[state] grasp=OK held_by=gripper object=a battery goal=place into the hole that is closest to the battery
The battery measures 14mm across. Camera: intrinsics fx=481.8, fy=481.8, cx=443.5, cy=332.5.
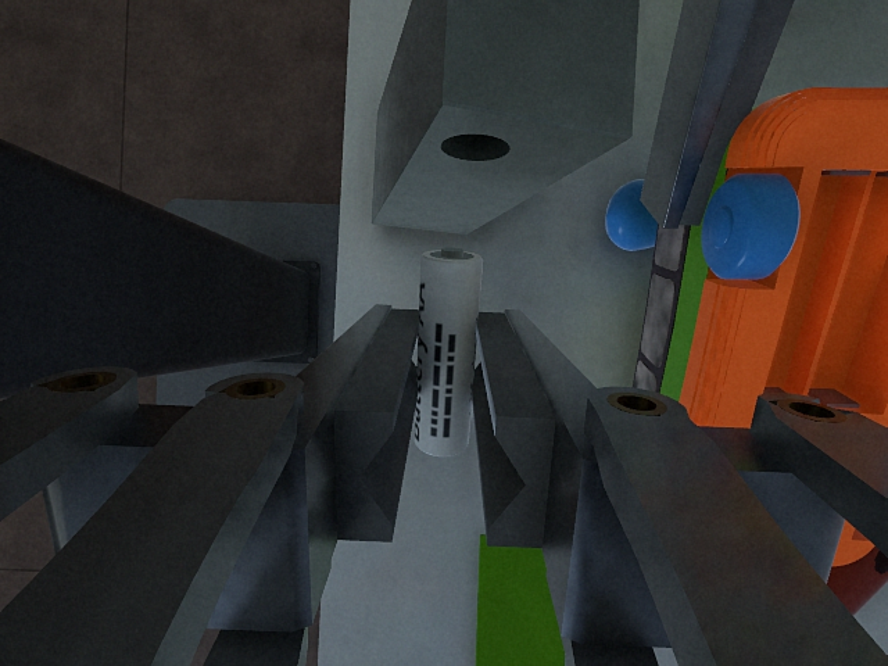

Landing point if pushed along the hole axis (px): [457, 152]
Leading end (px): [452, 249]
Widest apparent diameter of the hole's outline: 70 px
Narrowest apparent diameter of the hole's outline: 27 px
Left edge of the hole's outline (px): [440, 146]
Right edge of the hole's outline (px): [510, 149]

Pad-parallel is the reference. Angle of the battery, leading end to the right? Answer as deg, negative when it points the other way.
+1

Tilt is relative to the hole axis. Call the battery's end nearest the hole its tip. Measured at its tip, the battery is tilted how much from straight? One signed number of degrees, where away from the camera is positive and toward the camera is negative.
-20°

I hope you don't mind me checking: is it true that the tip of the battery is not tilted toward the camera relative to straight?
No
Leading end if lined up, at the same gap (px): [469, 247]
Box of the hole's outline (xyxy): [440, 133, 510, 160]
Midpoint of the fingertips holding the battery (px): [446, 349]
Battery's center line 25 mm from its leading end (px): [446, 352]

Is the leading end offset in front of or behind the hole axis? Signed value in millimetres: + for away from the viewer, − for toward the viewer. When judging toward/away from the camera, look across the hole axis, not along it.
+3.0
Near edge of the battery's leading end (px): [451, 255]
